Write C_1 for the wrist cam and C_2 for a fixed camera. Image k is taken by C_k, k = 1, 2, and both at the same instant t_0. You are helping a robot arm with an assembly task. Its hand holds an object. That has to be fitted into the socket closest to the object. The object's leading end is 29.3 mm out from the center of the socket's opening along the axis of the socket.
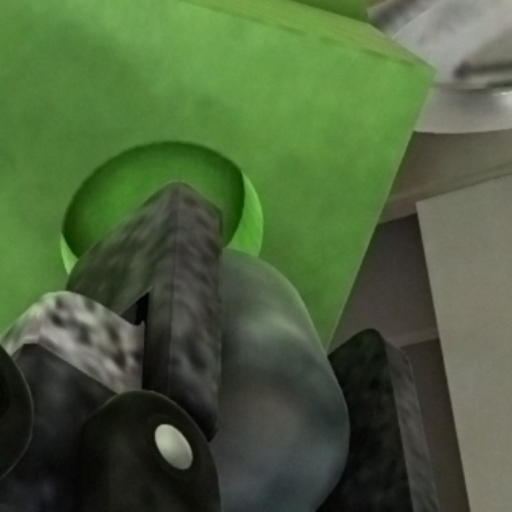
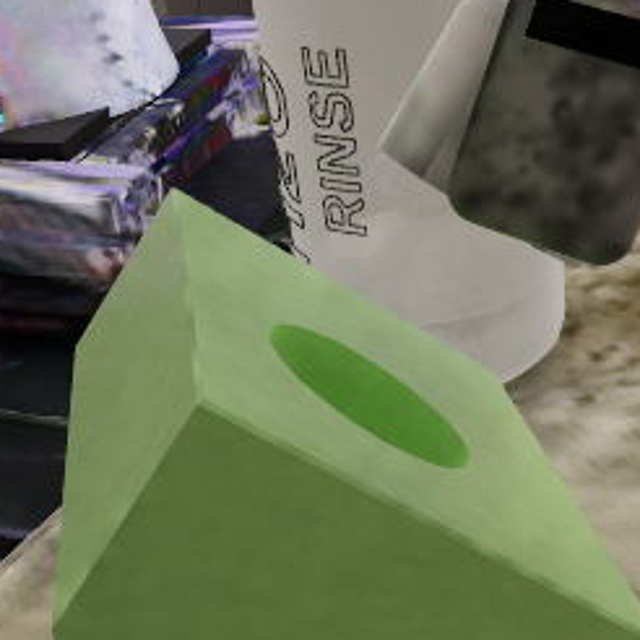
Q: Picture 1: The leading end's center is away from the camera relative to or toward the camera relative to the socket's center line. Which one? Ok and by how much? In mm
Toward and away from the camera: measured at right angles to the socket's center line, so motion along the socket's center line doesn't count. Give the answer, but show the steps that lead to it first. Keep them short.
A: Picture 1: leading end at [198, 349], socket at [164, 236]
Picture 2: leading end at [479, 206], socket at [370, 394]
Let g be the gap along the axis, d the offset away from picture 1's camera, and s the offset to the right in picture 1
s ≈ -0.6 mm
In picture 1 it looks 15.7 mm out along the axis: 0.45 g + 0.89 d = 15.7
In picture 2 it looks 27.9 mm out along the axis: 0.97 g - 0.21 d - 0.14 s = 27.9
Solving: g = 29.3 mm, d = 2.8 mm
Answer: Away, 2.8 mm
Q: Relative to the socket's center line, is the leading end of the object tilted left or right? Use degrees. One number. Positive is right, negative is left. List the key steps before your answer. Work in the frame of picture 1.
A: Leading end at [198, 349]
20 mm back along its center line: [219, 446]
If it were straight, that would be at [229, 442]
The difference has a component of 10.9 px left
At about 8.79 px/mm, that's 10.9 / 8.79 = 1.2 mm
Its rear end leans asin(1.2 / 20) = 3° that way, so its leading end points right
Answer: 3
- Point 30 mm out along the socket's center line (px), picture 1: [197, 333]
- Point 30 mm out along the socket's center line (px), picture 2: [497, 209]
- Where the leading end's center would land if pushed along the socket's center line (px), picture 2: [355, 388]
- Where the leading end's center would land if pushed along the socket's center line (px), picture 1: [165, 252]
